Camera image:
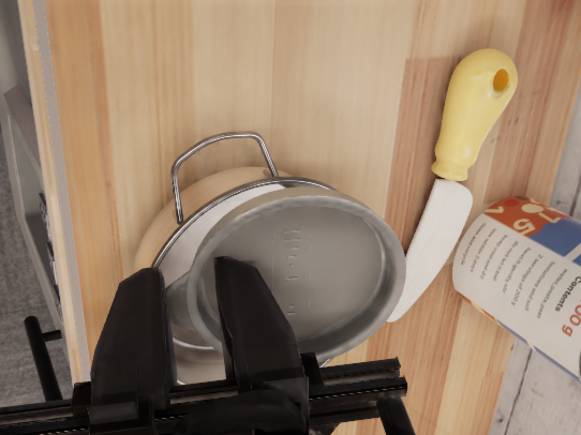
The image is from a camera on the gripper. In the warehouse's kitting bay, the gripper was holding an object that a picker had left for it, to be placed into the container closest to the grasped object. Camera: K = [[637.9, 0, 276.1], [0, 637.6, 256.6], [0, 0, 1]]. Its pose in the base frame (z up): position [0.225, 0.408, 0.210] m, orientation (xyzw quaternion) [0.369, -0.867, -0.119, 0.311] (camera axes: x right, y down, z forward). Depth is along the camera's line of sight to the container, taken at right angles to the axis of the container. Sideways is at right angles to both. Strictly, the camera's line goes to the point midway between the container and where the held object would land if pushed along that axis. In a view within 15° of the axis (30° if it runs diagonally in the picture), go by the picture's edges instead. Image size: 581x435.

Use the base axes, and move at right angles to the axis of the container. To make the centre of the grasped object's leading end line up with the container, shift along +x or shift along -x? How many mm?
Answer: 31.5 mm -x
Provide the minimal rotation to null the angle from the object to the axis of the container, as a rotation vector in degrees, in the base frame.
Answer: [19, -4, 0]
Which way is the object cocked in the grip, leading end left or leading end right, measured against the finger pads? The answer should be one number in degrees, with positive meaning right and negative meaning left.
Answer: 0
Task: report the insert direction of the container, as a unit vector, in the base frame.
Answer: [0.00, 0.00, -1.00]
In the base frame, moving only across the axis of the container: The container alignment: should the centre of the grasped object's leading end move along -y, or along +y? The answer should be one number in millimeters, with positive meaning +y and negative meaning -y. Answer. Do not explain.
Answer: 13.3
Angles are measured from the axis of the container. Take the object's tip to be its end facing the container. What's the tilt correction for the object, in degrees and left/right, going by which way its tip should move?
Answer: 20° left
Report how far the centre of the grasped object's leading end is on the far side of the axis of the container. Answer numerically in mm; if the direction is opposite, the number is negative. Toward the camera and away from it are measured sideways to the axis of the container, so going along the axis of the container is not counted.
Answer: -31.7
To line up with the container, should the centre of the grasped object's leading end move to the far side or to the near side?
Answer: far side
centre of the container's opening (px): (266, 302)
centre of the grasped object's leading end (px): (293, 273)
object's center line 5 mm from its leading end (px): (296, 284)
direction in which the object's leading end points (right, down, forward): [-0.15, -0.61, 0.78]
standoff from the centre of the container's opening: 35.0 mm
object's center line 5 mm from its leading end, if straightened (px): (301, 281)
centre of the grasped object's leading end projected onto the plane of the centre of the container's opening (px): (244, 226)
